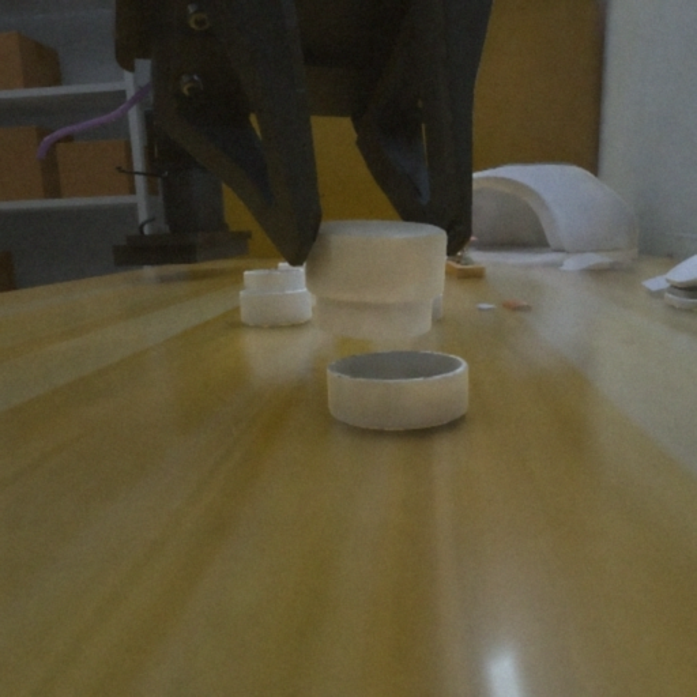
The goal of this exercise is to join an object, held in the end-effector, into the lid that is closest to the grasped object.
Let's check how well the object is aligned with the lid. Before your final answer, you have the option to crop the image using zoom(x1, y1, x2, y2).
zoom(250, 170, 510, 430)
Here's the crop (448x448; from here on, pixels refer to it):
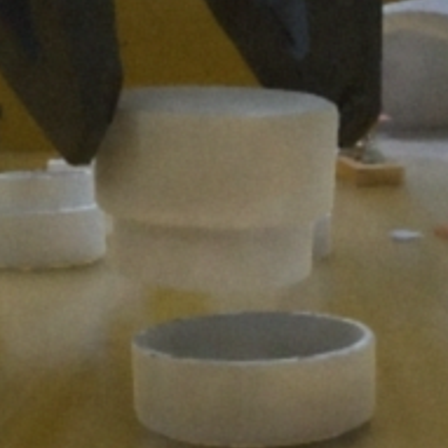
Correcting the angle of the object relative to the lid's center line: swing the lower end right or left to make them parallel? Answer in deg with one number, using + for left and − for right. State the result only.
-4
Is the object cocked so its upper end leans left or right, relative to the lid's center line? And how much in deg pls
Right, 4 deg
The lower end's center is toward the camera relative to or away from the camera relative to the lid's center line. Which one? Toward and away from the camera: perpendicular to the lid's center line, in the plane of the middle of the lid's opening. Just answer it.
Away
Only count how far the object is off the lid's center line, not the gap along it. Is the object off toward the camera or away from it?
away
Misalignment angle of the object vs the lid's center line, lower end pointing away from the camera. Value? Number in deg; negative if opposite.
6
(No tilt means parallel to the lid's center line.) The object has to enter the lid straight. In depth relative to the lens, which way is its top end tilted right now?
Toward the lens
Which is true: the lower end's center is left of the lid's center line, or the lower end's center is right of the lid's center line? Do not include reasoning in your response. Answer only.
Left
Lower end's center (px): [211, 265]
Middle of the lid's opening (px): [252, 334]
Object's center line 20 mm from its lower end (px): [215, 127]
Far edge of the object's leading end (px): [212, 242]
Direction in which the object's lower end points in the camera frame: [-0.02, 0.96, 0.29]
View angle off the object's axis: 76 deg
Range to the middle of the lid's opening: 15.5 cm
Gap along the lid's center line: 8.7 mm
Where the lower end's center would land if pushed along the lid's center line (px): [213, 323]
